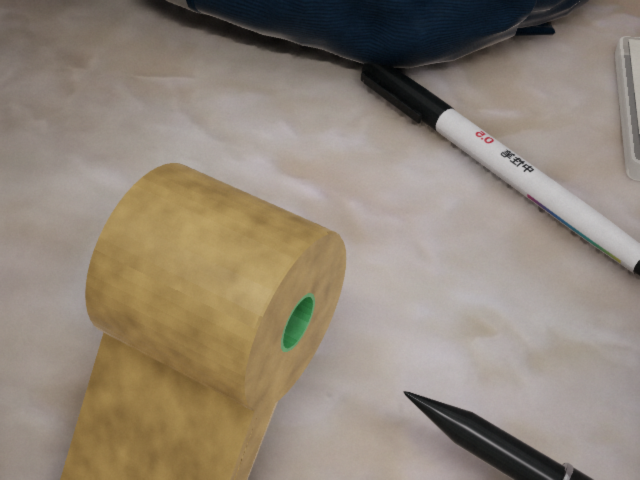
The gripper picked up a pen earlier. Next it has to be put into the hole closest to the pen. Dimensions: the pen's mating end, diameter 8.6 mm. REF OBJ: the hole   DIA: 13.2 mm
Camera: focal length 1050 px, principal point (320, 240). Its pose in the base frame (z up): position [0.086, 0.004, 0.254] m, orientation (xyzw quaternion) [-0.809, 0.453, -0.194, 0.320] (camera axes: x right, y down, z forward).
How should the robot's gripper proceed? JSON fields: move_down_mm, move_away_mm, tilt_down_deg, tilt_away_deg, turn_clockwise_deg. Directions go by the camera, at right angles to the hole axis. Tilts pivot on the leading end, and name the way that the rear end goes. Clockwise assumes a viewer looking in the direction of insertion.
{"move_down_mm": -3.7, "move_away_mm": -7.3, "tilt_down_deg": -5, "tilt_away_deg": -15, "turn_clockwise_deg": 0}
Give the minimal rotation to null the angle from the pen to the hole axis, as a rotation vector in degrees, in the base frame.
[-15, 0, -4]
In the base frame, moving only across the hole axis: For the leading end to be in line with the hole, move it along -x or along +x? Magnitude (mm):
-x, 1.1 mm
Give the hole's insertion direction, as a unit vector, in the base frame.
[0.00, 1.00, 0.00]
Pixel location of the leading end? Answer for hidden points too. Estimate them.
(403, 391)
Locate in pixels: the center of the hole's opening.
(298, 322)
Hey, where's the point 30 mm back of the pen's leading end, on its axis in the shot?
(516, 459)
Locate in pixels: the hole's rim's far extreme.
(306, 326)
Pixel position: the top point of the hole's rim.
(310, 297)
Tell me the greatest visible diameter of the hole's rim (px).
56 px
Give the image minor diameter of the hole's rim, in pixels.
19 px
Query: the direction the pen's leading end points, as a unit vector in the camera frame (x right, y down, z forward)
[-0.86, -0.51, 0.10]
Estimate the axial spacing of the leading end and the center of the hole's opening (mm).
28.1 mm
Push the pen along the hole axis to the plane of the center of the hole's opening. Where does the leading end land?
(300, 341)
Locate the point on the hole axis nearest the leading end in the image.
(403, 373)
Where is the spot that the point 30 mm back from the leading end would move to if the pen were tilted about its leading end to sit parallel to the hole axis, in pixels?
(522, 450)
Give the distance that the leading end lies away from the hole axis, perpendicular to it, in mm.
8.2 mm
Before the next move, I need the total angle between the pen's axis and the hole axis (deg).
16°
